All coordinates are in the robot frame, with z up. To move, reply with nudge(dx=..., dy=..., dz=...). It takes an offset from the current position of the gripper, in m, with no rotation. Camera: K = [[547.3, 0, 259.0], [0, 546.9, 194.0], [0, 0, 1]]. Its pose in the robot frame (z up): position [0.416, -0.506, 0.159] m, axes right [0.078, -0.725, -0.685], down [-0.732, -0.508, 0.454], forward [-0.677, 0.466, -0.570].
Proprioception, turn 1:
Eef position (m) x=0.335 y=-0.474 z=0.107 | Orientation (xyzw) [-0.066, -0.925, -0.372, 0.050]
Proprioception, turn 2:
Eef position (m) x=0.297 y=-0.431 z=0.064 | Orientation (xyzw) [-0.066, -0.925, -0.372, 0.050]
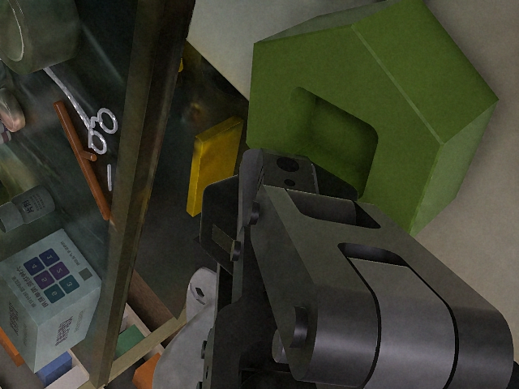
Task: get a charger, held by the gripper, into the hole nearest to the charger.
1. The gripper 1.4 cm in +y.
nudge(dx=0.000, dy=0.014, dz=0.000)

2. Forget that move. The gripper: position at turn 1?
x=0.335 y=-0.474 z=0.107
